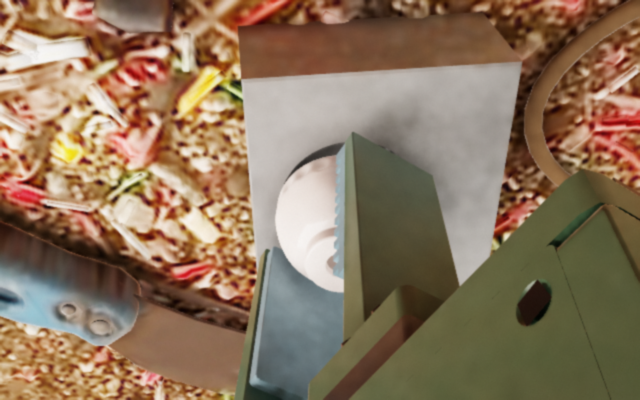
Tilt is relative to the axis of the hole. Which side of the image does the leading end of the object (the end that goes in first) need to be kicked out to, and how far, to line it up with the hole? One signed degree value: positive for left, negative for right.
9°

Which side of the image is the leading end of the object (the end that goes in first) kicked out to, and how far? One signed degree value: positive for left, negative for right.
-9°

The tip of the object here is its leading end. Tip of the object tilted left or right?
Right

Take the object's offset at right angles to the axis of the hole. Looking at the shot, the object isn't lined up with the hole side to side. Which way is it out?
Left

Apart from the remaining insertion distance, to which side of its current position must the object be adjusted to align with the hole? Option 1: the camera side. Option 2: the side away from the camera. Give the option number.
2

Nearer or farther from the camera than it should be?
nearer

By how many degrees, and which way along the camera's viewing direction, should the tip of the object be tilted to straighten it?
3° toward the camera

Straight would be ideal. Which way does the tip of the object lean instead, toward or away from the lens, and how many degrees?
Away from the lens, 3°

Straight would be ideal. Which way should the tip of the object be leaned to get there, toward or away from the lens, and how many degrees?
Toward the lens, 3°
